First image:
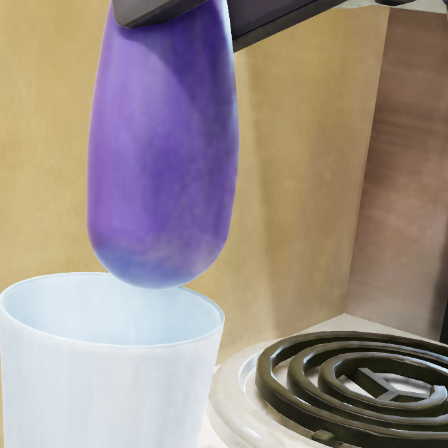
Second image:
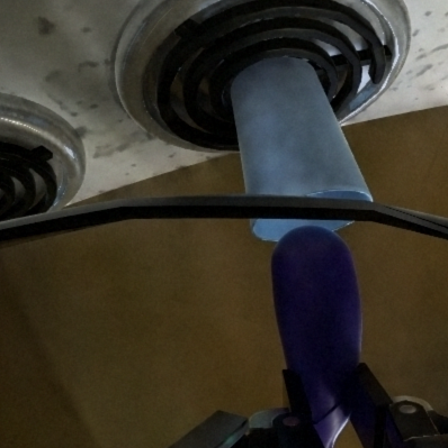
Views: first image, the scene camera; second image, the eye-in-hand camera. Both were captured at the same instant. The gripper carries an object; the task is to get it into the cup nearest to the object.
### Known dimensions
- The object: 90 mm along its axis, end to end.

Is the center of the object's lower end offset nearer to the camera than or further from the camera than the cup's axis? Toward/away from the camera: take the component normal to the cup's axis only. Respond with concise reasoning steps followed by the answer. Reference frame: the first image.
The first image: leading end at (154, 290), cup at (112, 305)
The second image: leading end at (305, 225), cup at (312, 217)
Let g be the gap along the axis, d the offset away from the first image's camera, and s the offset to the right in the first image
s ≈ 8.4 mm
In the first image it looks 4.1 mm out along the axis: 0.95 g + 0.32 d - 0.01 s = 4.1
In the second image it looks -3.2 mm across the axis (right is positive): -0.82 d - 0.57 s = -3.2
Solving: g = 5.1 mm, d = -1.9 mm
Answer: Nearer
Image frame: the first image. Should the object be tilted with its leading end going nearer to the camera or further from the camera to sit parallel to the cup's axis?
Further
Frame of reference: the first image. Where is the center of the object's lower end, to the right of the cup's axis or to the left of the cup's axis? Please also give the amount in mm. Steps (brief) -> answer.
Leading end at (154, 290), cup at (112, 305)
Gap along the axis ≈ 5.0 mm
Pushed straight in, it lands at (152, 312)
Its miss has a component of 39.5 px to the right
Scale that way ≈ 4.69 px/mm
Offset = 39.5 / 4.69 = 8.4 mm
Answer: Right, 8.4 mm
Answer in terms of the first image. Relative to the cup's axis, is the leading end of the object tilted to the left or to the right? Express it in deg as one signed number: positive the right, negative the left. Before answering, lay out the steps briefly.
Leading end at (154, 290)
50 mm back along its center line: (163, 48)
If it were straight, that would be at (177, 48)
The difference has a component of 13.9 px to the left
At about 4.98 px/mm, that's 13.9 / 4.98 = 2.8 mm
Its rear end leans asin(2.8 / 50) = 3° that way, so its leading end points to the right
Answer: 3
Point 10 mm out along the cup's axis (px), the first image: (116, 261)
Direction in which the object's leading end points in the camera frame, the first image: [-0.04, 0.99, 0.11]
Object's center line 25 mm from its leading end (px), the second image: (314, 293)
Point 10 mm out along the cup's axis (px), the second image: (319, 241)
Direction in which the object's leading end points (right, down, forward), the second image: [-0.12, -0.99, 0.03]
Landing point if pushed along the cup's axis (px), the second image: (302, 213)
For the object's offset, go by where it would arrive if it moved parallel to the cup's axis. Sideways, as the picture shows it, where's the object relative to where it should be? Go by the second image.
Too far left
